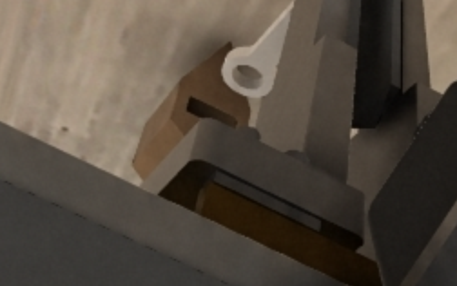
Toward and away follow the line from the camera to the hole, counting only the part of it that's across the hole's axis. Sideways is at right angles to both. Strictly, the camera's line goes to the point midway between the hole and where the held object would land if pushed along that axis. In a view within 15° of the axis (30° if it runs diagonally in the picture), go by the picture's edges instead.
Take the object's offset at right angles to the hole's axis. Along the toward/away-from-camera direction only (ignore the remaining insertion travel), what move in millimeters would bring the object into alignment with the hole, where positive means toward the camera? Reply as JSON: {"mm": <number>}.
{"mm": -2.9}
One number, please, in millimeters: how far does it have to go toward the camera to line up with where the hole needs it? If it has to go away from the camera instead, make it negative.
-2.9 mm
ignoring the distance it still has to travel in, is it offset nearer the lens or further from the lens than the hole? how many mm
nearer the lens, 2.9 mm
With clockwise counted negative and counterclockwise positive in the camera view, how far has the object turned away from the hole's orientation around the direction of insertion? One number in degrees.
-7°
